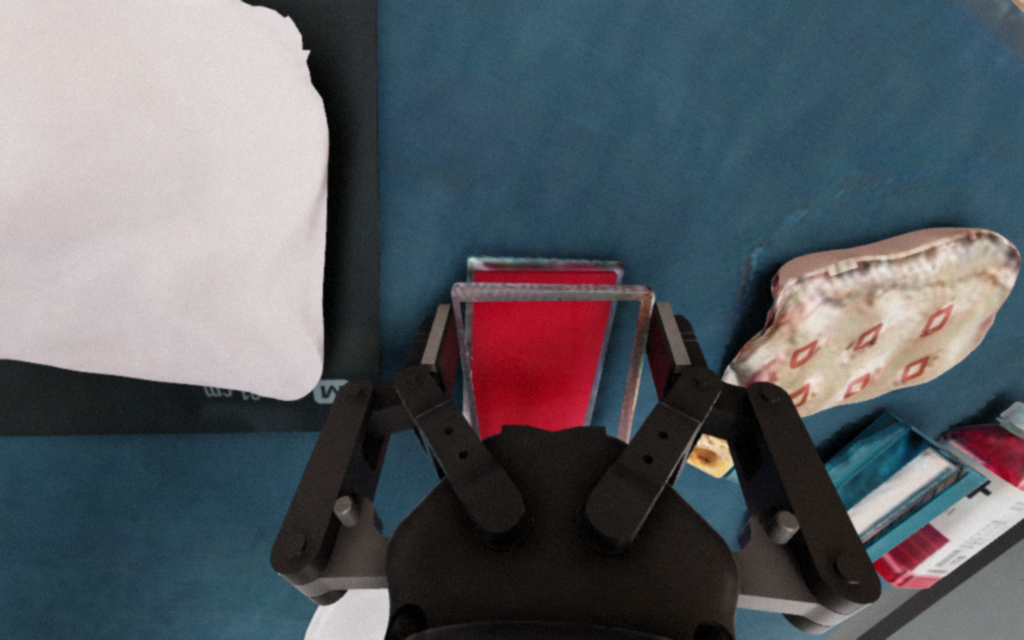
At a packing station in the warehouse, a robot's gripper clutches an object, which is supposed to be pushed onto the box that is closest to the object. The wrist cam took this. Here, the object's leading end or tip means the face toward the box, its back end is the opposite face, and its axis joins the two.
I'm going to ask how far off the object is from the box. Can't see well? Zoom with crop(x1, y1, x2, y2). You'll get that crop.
crop(360, 170, 830, 640)
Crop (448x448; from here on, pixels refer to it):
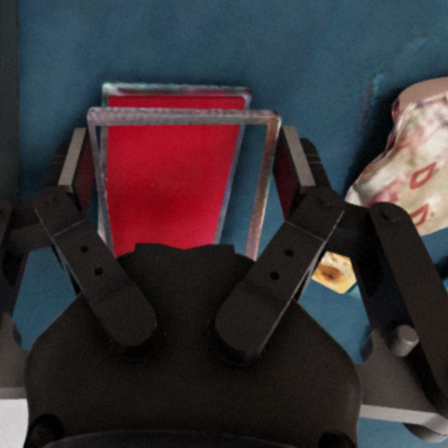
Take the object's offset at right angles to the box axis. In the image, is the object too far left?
No
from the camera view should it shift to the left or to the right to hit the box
to the left
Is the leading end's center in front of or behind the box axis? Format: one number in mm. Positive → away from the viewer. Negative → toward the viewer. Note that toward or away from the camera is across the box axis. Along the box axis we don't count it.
-3.2
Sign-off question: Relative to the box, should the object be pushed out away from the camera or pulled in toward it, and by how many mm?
Out away from the camera, 3.2 mm
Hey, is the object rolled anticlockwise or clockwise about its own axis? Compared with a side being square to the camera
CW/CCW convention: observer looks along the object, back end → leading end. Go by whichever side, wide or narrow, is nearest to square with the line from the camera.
clockwise
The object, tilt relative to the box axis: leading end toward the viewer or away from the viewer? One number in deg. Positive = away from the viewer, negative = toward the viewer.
-2
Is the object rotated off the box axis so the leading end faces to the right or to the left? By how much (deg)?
right, 15 deg
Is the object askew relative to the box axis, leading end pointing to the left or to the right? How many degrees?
right, 15 deg
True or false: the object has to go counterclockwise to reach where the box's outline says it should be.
False.
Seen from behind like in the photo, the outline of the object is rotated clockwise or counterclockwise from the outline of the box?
counterclockwise
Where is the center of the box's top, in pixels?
[167, 189]
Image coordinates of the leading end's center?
[181, 215]
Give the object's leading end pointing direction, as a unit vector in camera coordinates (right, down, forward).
[0.05, -0.58, 0.81]
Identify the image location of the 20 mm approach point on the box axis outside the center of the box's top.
[176, 211]
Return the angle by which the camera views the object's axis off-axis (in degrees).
46 deg
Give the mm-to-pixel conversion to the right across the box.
1.7
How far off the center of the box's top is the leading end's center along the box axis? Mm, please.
27.6 mm
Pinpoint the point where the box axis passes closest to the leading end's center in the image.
[180, 221]
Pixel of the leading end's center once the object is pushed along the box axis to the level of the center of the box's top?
[169, 184]
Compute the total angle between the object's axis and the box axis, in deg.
15 deg
